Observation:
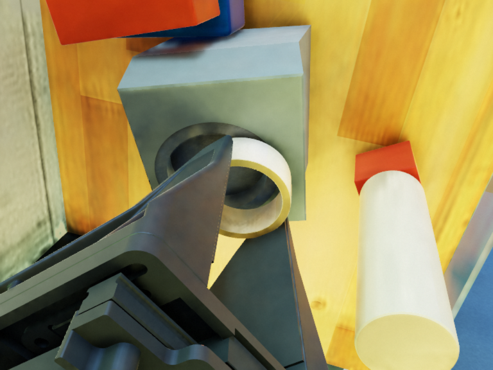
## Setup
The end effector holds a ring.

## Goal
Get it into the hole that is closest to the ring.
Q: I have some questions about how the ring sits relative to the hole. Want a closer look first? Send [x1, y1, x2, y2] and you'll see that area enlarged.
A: [130, 0, 410, 280]
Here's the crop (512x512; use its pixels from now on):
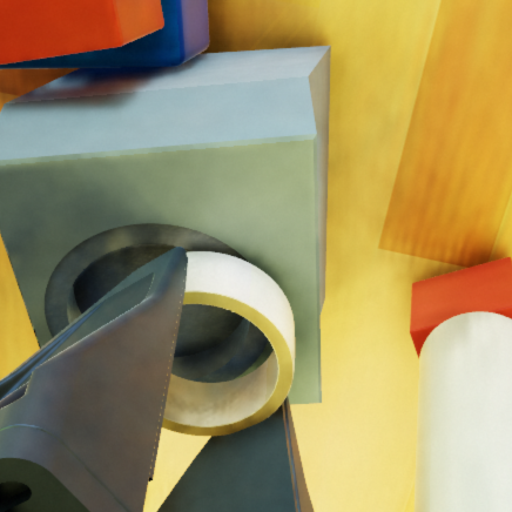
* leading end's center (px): (205, 326)
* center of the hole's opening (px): (158, 318)
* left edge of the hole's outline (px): (67, 311)
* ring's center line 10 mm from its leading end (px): (201, 354)
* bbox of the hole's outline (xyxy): [67, 244, 249, 382]
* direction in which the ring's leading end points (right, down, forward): [0.08, -0.60, 0.79]
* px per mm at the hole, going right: 4.4
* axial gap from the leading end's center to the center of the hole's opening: 3.0 mm
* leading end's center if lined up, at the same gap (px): (157, 327)
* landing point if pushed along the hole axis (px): (206, 317)

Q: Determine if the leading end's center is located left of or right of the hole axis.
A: right

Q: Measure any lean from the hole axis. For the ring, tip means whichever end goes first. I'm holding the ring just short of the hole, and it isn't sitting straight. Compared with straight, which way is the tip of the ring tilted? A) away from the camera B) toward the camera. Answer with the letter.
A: A

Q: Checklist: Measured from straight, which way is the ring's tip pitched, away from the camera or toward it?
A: The tip is pitched 5° away from the camera.

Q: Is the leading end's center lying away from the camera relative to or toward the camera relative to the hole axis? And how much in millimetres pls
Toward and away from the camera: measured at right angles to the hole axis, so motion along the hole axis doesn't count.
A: 1.5 mm toward

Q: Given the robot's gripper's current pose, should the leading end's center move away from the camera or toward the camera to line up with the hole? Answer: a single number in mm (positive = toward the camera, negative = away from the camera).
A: -1.5
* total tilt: 6°
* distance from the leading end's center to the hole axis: 10.9 mm
